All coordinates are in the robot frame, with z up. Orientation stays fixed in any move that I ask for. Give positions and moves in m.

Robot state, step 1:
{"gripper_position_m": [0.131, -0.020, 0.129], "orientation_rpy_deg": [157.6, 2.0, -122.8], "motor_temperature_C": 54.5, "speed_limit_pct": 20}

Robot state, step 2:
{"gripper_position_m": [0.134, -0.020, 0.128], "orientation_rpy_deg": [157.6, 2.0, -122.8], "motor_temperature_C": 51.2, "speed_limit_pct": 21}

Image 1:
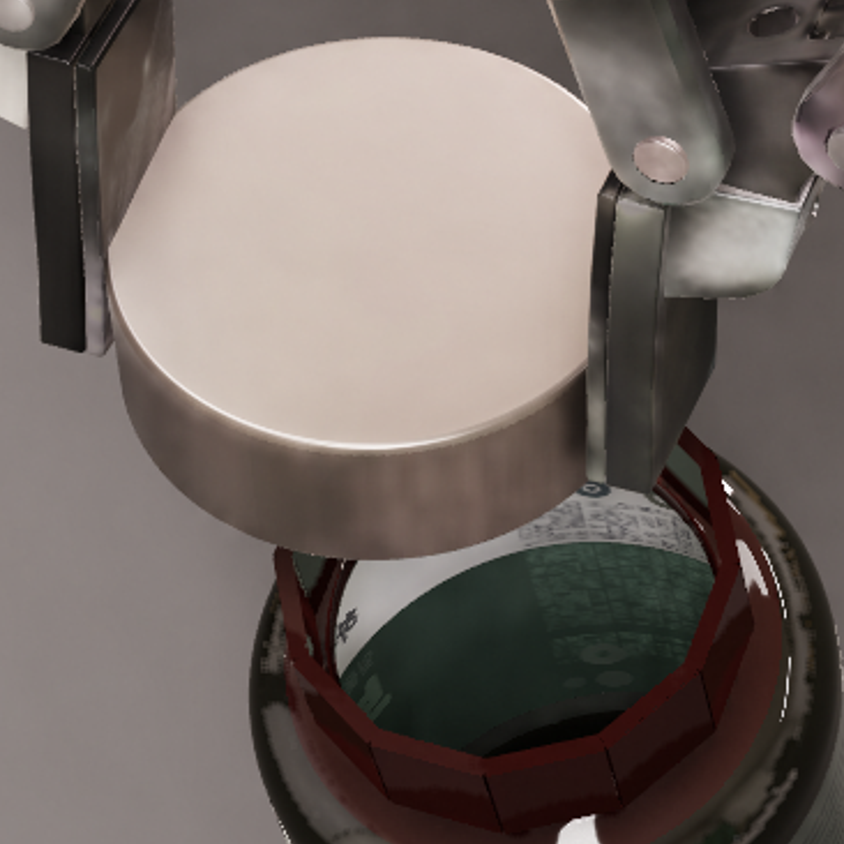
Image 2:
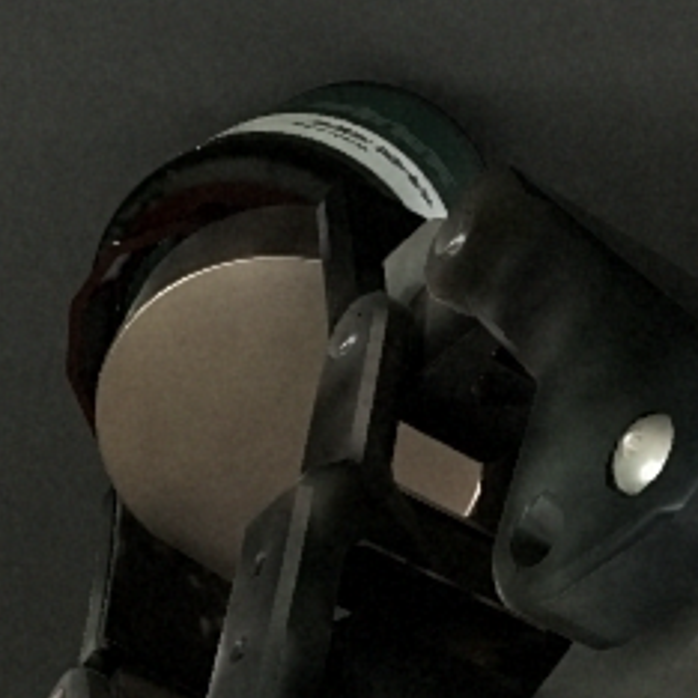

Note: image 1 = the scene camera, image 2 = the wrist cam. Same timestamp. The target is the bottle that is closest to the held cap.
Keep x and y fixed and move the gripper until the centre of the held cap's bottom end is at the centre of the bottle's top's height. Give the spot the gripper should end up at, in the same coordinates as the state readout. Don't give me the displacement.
[0.134, -0.020, 0.116]
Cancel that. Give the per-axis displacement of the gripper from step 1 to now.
[0.003, 0.000, -0.001]
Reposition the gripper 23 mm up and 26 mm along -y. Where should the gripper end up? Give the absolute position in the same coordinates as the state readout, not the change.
[0.134, -0.046, 0.151]
